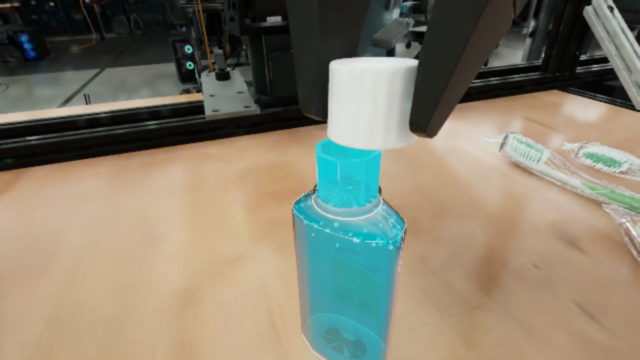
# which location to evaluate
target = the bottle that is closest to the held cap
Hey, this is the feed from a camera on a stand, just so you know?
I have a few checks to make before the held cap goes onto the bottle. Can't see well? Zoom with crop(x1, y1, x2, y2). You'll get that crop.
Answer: crop(270, 10, 450, 190)
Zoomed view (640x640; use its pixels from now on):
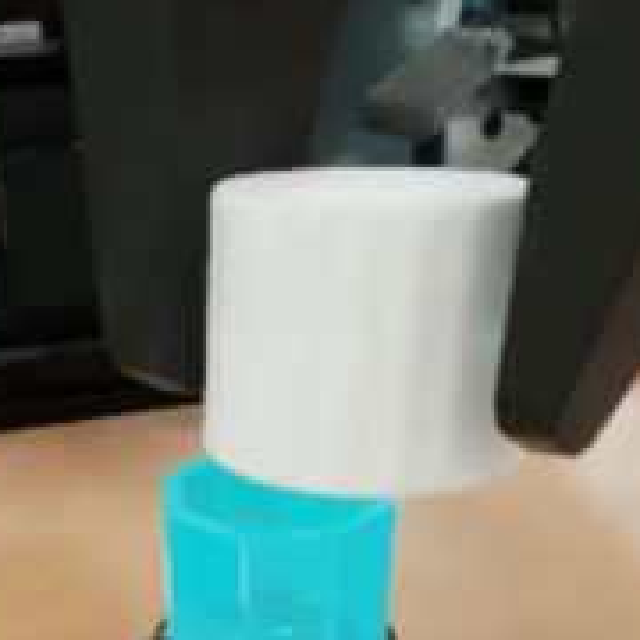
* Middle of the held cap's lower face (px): [360, 445]
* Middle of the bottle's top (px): [275, 489]
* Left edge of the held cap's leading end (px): [204, 441]
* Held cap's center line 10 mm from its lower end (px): [368, 307]
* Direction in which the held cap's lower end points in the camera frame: [0.01, 0.90, 0.43]
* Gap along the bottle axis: 3.7 mm
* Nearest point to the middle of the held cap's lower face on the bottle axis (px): [276, 443]
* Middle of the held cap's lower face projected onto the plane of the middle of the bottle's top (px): [357, 491]
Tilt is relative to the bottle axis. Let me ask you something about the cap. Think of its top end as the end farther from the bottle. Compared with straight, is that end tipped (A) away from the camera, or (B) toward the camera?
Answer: A
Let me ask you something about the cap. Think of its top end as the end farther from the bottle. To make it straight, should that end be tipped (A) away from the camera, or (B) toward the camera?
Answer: B
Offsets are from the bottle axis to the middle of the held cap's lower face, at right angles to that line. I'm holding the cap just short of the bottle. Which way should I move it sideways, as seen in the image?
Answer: Left.
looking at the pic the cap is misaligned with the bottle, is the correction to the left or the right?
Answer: to the left
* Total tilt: 5.1 degrees
